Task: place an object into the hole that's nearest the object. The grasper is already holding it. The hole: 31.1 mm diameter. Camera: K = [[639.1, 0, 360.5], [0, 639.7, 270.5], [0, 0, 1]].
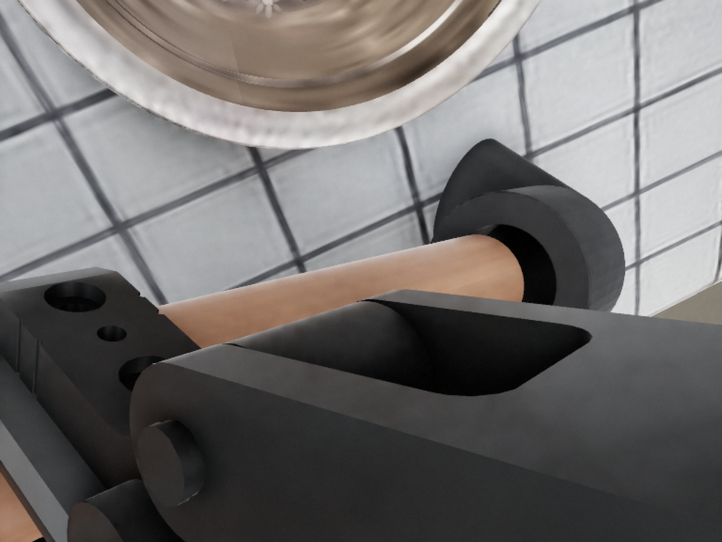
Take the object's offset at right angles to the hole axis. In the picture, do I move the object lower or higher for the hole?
Move it lower in the picture.
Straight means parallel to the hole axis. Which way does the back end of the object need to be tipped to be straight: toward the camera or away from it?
The back end needs to be tipped toward the camera.
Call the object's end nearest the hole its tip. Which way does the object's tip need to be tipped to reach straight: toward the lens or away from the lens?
Away from the lens, by 3°.
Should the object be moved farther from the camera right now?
No
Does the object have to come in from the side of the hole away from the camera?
Yes
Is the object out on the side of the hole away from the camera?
Yes
